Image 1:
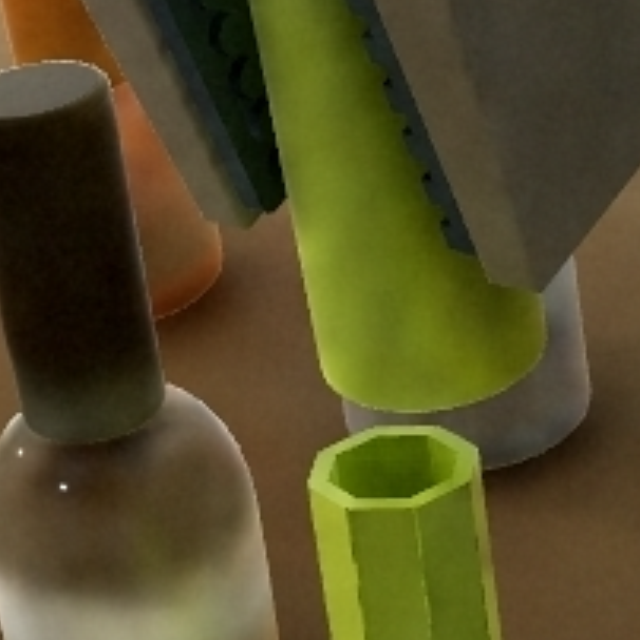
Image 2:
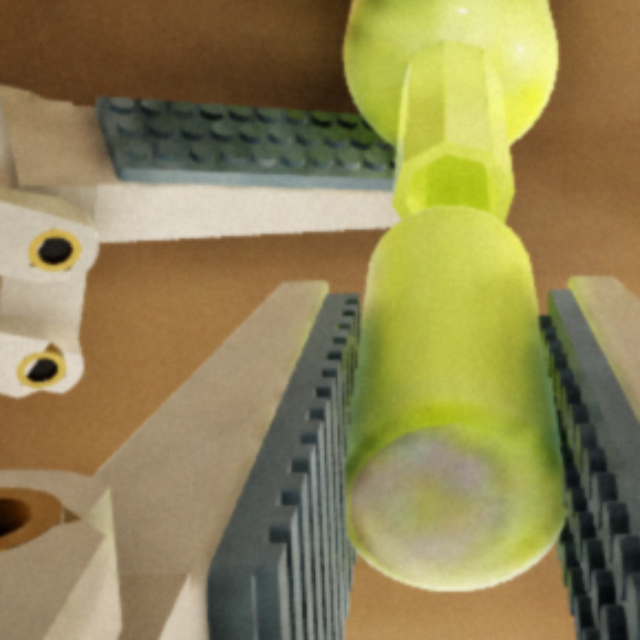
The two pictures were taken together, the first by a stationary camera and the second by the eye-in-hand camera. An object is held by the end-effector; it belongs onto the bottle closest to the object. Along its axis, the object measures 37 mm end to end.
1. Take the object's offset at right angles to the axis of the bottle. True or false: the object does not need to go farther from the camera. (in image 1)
True

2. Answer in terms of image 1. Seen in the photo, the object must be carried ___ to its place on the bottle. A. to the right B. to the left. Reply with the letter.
B

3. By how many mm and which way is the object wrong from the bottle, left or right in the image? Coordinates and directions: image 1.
4.2 mm right

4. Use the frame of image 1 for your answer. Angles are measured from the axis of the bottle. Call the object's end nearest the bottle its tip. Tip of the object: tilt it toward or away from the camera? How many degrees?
Toward, 2°

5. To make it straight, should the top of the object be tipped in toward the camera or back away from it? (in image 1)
It should be tipped 2 degrees back away from the camera.
